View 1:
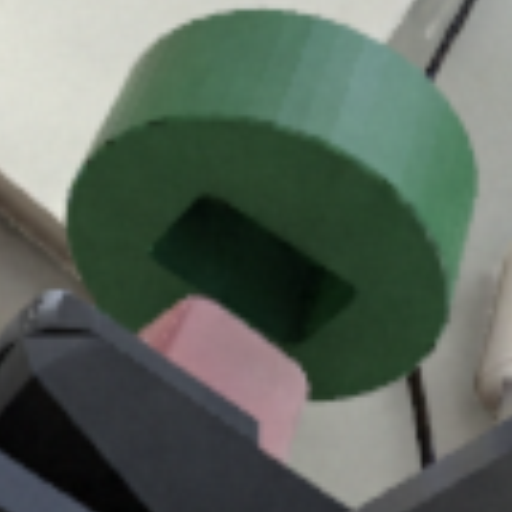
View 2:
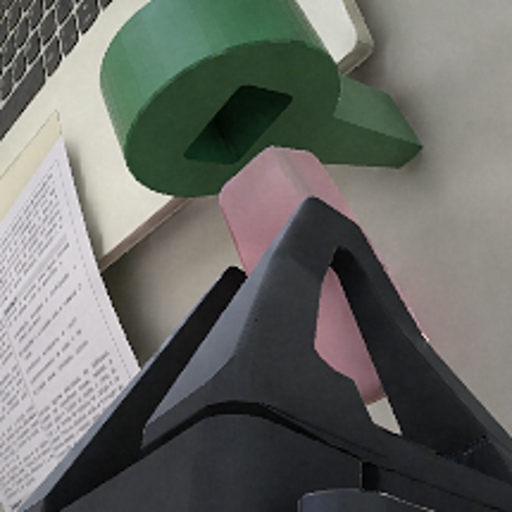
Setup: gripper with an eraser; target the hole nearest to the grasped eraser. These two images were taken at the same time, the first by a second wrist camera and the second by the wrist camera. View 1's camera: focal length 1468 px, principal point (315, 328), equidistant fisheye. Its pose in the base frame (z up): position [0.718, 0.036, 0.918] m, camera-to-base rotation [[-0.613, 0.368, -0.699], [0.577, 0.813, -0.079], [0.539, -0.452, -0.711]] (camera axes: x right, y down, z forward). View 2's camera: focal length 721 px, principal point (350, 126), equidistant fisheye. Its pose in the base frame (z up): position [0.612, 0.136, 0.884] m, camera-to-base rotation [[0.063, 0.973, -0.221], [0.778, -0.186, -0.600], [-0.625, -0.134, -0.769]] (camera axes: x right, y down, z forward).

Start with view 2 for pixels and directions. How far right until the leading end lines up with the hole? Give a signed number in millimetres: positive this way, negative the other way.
-0.6
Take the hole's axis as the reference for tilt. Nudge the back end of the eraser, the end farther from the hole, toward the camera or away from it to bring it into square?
Toward the camera
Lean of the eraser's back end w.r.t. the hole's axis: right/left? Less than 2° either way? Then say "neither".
neither
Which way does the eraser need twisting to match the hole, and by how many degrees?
Counterclockwise, 3°
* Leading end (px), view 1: (227, 347)
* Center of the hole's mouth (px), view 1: (252, 273)
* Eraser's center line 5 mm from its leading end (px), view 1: (215, 374)
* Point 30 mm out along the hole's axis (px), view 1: (193, 434)
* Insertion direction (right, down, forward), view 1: [0.23, -0.73, 0.64]
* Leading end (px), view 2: (261, 169)
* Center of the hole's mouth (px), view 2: (237, 127)
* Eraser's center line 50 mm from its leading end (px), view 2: (359, 354)
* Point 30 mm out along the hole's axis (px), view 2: (286, 225)
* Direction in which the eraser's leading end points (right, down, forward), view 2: [-0.46, -0.78, 0.42]
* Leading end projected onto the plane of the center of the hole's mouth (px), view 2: (240, 126)
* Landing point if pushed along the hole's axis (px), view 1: (253, 276)
